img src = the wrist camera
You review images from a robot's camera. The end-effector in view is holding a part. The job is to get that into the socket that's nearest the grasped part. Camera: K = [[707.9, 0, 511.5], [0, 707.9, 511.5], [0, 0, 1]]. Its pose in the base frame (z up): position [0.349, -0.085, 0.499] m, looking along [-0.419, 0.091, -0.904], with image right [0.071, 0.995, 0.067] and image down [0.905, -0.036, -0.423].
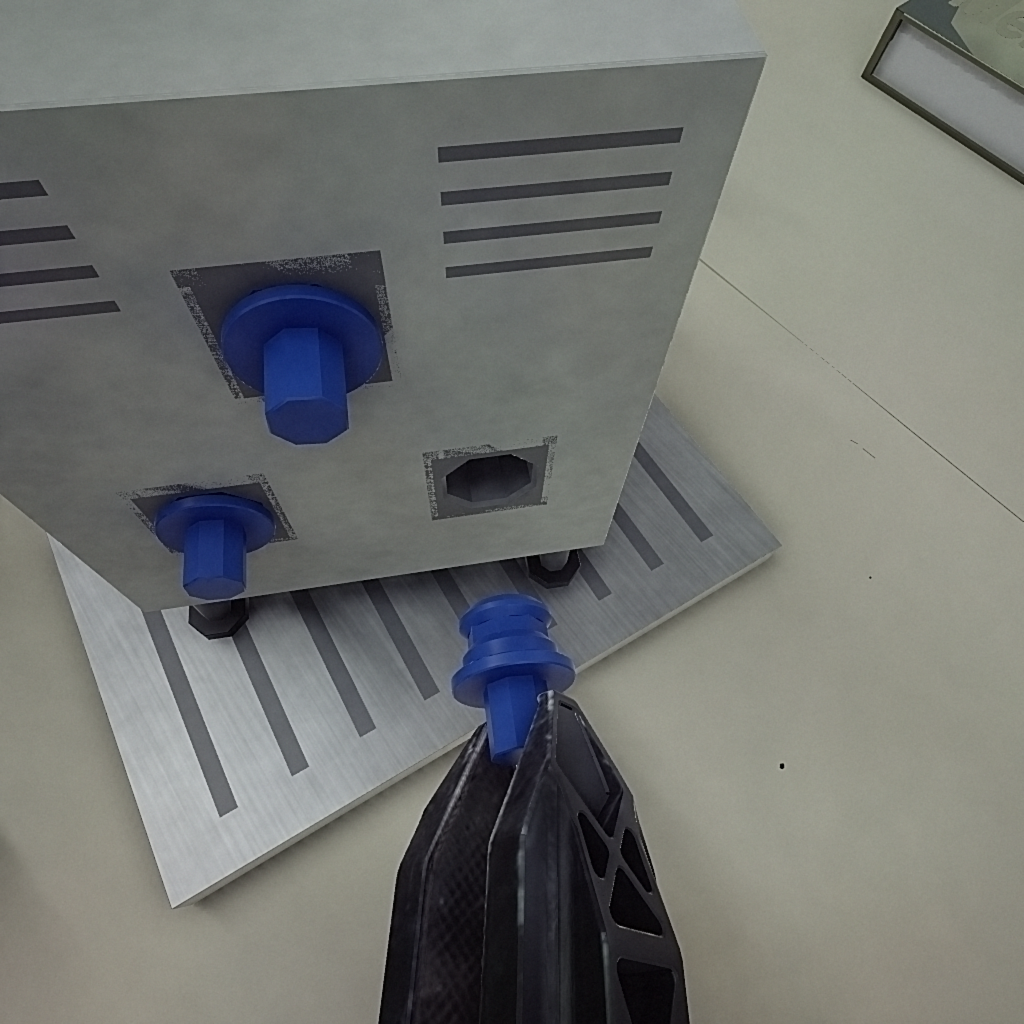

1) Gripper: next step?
Tilt the part's tail end 6 degrees further from the camera, pivoting on its leading end. Move the part 2.0 mm to the right and 0.7 mm further from the camera. Then guide it straight in.

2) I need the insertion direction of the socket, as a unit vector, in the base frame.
[-0.99, -0.10, -0.06]

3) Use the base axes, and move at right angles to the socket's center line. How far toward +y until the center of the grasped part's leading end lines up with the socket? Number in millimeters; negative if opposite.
2.0

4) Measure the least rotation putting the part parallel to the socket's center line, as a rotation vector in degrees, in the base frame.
[-1, 6, 2]
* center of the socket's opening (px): (489,482)
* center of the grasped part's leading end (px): (503,611)
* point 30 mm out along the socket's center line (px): (514,612)
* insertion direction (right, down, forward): [-0.17, -0.87, 0.46]
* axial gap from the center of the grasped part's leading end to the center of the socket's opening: 29.6 mm
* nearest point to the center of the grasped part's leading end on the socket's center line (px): (513,610)
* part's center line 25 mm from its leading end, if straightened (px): (526,741)
